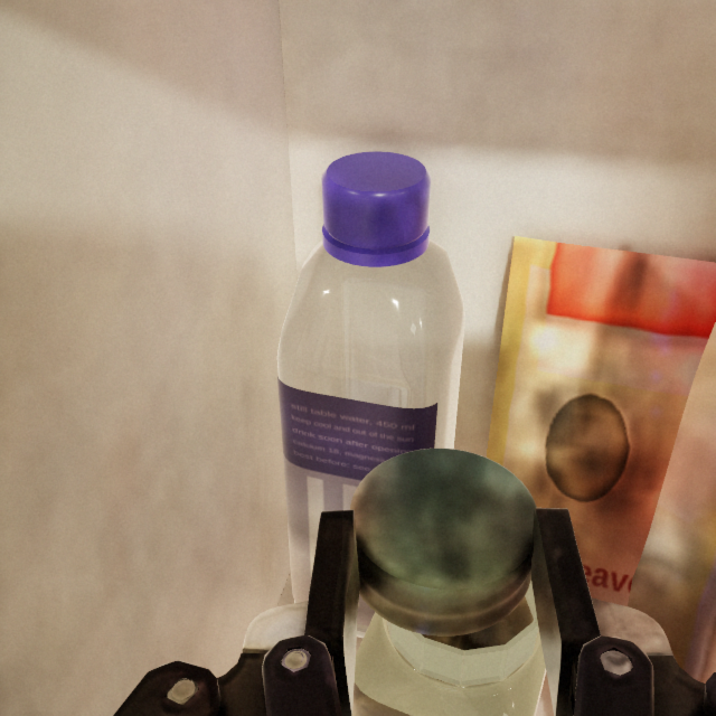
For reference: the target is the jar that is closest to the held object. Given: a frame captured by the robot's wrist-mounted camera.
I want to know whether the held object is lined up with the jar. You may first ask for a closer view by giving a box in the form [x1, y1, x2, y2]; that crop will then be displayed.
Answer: [180, 286, 610, 716]
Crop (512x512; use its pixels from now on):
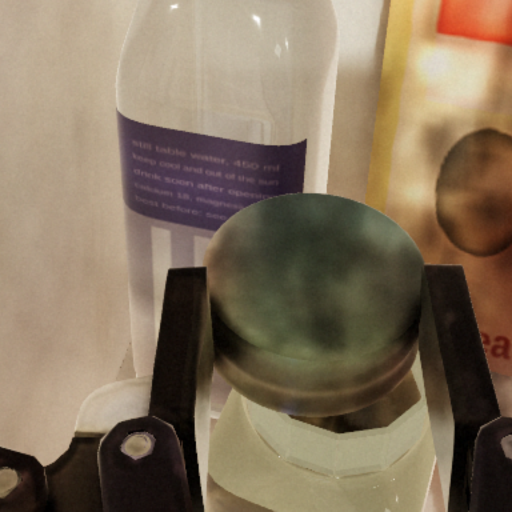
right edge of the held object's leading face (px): (422, 335)

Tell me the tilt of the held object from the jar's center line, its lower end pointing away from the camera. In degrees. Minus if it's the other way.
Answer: -1

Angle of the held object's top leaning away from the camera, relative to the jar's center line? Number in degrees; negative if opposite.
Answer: +1
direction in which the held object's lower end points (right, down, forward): [0.02, 0.82, 0.57]
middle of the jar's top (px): (338, 354)
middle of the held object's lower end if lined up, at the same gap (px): (341, 333)

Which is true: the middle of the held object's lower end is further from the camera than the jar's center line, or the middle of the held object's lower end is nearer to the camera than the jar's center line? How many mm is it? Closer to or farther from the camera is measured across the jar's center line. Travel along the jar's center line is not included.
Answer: 2 mm further

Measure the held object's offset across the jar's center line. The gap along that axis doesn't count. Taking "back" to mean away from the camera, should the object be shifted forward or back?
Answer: forward

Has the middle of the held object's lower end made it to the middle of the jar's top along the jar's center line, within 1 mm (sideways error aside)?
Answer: no
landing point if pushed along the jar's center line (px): (307, 342)
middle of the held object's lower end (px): (309, 321)
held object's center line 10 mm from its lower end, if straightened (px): (311, 288)
